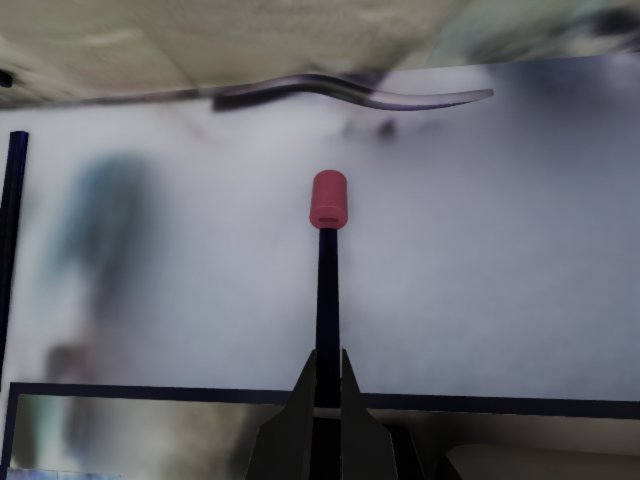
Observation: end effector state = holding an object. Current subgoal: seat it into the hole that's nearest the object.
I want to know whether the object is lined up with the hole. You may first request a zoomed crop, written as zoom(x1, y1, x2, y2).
zoom(260, 210, 370, 320)
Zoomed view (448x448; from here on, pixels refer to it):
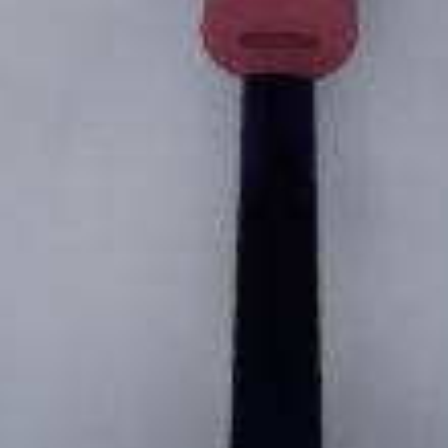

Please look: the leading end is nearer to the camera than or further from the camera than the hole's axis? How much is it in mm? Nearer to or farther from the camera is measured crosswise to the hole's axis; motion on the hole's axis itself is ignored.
3 mm further

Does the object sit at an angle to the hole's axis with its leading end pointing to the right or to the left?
Left

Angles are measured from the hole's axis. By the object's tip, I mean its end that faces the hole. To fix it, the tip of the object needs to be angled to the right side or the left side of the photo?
It needs to be angled to the right side.

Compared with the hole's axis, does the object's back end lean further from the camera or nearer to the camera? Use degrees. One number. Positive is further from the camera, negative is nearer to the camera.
-1

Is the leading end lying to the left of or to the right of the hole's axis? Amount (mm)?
0 mm

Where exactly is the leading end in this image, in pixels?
(278, 77)

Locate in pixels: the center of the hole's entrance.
(278, 40)

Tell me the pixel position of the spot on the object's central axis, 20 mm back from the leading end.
(279, 197)

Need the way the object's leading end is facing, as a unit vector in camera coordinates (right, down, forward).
[0.02, -0.81, 0.58]

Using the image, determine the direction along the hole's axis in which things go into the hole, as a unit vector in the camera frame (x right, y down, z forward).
[0.05, -0.82, 0.57]

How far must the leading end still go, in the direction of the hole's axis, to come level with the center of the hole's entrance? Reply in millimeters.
5 mm

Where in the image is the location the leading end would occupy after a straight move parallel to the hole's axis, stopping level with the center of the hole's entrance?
(279, 52)

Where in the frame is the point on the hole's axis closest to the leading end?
(277, 65)

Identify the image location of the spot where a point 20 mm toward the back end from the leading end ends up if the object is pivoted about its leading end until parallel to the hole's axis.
(273, 197)
